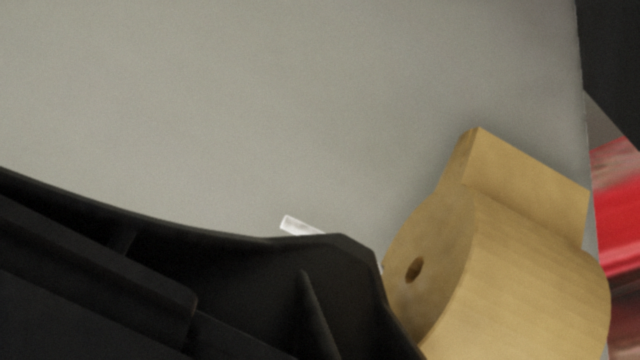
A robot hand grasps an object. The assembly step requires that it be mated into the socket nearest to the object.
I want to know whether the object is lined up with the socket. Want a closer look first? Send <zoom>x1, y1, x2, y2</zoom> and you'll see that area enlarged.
<zoom>230, 140, 440, 350</zoom>
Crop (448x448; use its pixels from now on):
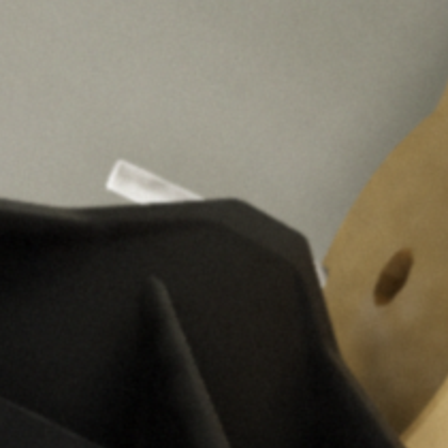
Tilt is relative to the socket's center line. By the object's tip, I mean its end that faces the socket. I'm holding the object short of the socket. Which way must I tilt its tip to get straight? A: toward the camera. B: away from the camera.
A
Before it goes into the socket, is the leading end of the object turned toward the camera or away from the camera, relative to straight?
away
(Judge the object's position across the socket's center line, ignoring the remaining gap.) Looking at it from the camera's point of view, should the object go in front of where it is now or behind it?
front
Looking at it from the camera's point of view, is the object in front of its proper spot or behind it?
behind
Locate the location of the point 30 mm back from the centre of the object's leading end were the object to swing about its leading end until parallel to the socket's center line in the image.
(121, 179)
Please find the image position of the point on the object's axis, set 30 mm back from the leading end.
(124, 178)
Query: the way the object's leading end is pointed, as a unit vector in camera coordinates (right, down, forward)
[0.85, 0.47, 0.23]
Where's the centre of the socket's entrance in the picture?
(393, 277)
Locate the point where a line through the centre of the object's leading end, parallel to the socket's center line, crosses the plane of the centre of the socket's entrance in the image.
(351, 296)
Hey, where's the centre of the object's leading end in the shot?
(320, 281)
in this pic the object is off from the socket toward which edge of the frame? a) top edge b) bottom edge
b
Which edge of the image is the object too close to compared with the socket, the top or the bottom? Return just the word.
bottom
